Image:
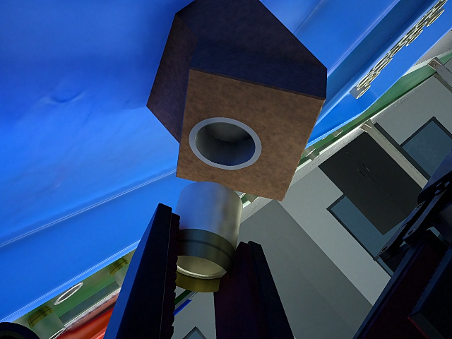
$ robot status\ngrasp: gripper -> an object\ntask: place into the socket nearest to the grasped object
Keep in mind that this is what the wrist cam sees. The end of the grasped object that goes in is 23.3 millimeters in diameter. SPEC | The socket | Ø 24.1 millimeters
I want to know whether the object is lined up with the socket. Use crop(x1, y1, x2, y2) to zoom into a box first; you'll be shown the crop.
crop(90, 69, 360, 339)
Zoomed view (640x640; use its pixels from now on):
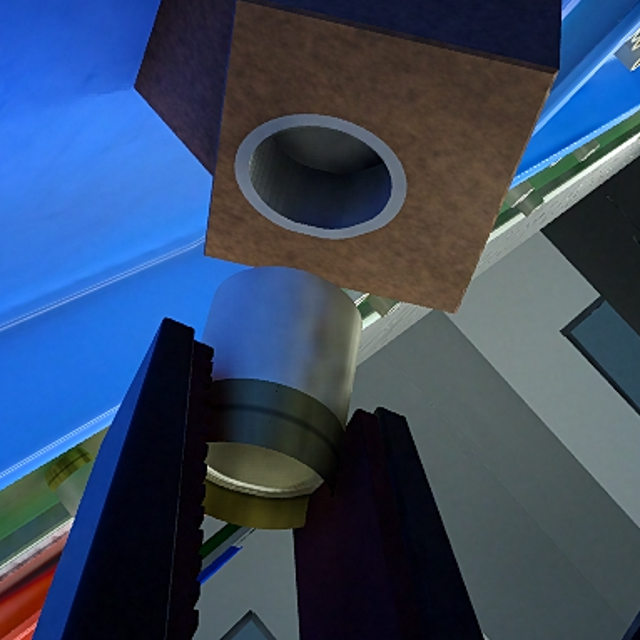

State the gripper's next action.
Shift the object 3.0 mm toward the viewer. Then guide it straight in.

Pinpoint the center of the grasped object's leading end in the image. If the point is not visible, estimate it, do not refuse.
[287, 314]

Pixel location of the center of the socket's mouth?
[320, 180]

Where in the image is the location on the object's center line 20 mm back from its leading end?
[262, 425]

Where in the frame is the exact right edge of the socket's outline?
[390, 196]

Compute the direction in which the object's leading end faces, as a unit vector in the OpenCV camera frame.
[0.16, -0.74, 0.65]

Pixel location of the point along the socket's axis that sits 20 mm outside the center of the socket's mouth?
[298, 271]

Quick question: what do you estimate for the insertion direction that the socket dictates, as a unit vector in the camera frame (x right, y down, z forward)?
[0.16, -0.74, 0.65]

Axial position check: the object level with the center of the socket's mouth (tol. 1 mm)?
No

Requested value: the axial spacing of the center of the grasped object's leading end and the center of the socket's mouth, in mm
26.3

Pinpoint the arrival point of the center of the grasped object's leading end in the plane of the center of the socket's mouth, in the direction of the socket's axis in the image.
[316, 191]

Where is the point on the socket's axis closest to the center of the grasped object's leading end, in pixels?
[291, 302]
